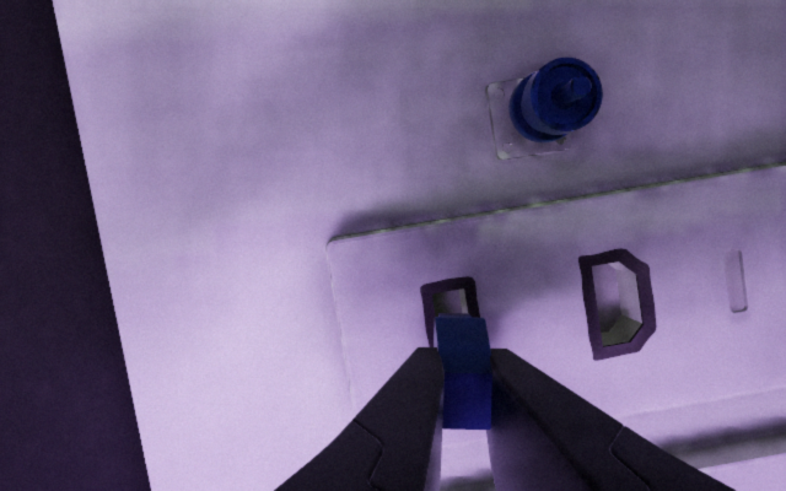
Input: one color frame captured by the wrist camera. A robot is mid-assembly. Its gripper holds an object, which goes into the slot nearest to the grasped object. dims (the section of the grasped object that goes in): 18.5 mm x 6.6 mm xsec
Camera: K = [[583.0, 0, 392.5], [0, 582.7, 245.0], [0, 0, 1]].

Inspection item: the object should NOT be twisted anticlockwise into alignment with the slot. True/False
False

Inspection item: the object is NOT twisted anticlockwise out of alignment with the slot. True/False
True

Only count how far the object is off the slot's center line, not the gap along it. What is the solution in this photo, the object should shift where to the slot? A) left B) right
B

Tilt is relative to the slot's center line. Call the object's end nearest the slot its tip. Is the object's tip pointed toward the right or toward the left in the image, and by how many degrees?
Toward the right, 3°

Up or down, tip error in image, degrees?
Up 2°

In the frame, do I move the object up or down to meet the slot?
up

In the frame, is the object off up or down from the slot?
down
